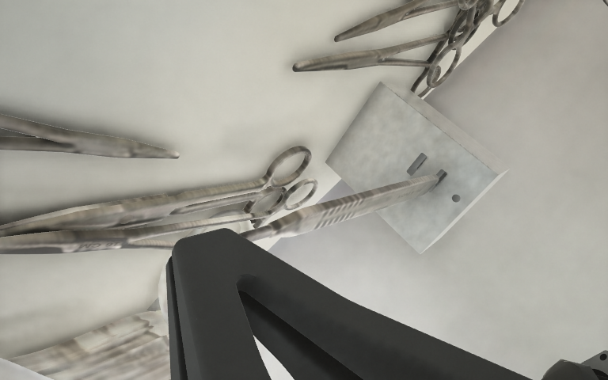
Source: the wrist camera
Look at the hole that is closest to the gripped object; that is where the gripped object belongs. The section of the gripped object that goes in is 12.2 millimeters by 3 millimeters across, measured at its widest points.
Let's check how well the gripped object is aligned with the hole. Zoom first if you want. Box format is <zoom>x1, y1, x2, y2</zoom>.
<zoom>370, 130, 470, 230</zoom>
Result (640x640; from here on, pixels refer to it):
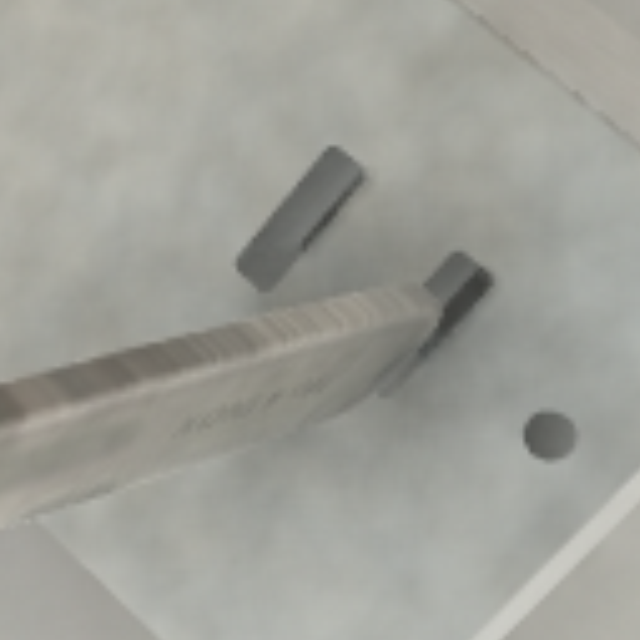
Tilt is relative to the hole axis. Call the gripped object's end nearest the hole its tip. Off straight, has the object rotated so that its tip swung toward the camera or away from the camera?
Toward the camera
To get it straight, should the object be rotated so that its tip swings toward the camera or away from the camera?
Away from the camera
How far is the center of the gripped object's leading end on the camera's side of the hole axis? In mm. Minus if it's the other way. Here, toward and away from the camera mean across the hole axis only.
+0.5
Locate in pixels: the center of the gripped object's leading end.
[401, 341]
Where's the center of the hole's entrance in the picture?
[421, 325]
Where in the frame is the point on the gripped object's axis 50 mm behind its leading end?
[72, 436]
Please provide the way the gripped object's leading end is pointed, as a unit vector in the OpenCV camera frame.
[0.66, -0.13, 0.74]
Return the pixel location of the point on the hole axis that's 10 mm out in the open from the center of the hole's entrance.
[382, 339]
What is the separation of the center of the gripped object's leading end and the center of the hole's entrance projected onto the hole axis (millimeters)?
7.5 mm
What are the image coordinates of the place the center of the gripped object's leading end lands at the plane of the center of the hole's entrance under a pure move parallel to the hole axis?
[430, 330]
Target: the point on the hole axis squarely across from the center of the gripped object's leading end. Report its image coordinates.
[392, 336]
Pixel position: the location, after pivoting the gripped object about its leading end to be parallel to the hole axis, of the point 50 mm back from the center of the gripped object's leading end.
[146, 437]
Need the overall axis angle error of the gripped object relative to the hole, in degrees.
6 degrees
